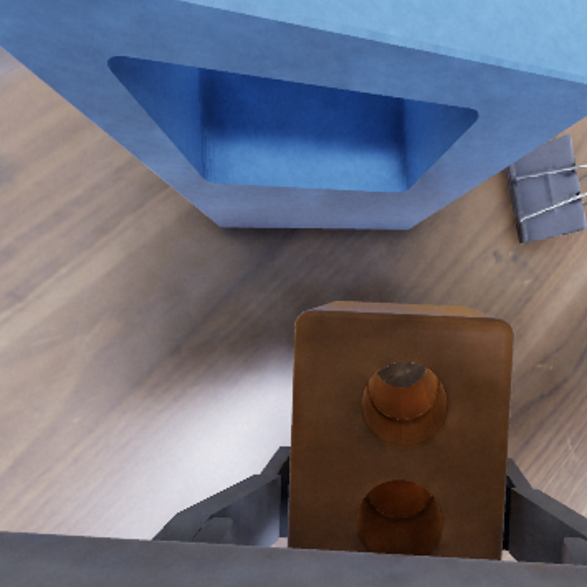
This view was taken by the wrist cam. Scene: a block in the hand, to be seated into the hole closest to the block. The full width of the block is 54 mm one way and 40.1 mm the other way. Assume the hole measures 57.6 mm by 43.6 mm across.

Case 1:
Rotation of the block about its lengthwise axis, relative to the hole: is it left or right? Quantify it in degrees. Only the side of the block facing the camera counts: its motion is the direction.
left, 18°
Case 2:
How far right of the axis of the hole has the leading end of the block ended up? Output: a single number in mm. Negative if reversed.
19.6
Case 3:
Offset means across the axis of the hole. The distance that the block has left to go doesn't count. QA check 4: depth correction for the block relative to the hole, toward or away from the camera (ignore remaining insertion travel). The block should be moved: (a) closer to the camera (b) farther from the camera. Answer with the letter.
a
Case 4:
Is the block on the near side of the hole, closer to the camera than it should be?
No
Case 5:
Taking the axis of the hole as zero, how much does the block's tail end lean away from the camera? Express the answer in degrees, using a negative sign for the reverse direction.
2
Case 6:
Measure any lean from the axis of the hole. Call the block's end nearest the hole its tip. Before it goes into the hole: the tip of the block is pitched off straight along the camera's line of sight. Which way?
Toward the lens
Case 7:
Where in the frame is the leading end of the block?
(402, 307)
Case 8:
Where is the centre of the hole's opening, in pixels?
(319, 153)
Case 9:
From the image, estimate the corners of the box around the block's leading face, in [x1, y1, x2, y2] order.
[296, 300, 514, 320]
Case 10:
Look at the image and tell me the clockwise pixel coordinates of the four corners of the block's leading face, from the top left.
(296, 310), (331, 300), (470, 306), (514, 320)
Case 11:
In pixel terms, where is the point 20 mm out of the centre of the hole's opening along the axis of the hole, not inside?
(323, 241)
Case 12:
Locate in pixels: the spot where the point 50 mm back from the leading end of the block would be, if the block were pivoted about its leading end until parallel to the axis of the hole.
(410, 470)
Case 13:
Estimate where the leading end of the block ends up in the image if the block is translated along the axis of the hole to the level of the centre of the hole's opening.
(396, 185)
